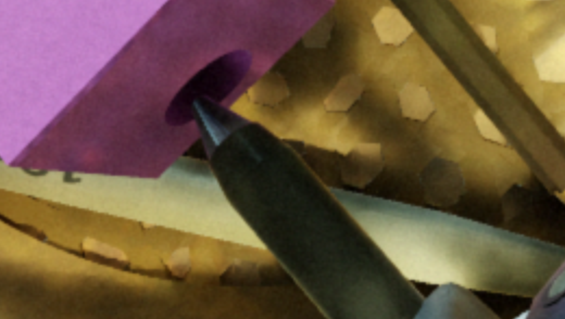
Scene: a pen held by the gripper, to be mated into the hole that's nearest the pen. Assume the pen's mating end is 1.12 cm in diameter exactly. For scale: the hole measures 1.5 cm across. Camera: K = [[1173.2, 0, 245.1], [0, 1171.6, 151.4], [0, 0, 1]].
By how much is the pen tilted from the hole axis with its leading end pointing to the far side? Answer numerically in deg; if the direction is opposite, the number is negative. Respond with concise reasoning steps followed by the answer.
Leading end at (196, 100)
30 mm back along its center line: (338, 267)
If it were straight, that would be at (337, 268)
The difference has a component of 0.1 px to the near side
At about 1.25 px/mm, that's 0.1 / 1.25 = 0.1 mm
Its back end leans asin(0.1 / 30) = 0° that way
So: 0
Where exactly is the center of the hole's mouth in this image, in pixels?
(209, 88)
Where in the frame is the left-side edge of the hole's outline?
(166, 123)
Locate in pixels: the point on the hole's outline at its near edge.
(196, 72)
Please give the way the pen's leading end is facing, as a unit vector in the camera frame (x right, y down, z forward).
[-0.62, -0.73, 0.29]
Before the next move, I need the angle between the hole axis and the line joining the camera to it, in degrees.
70°
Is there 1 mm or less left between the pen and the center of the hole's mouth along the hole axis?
Yes
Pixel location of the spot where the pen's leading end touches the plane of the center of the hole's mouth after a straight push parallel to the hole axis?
(195, 99)
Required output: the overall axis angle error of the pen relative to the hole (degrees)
0°
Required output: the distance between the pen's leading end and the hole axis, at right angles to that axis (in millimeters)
2.4 mm
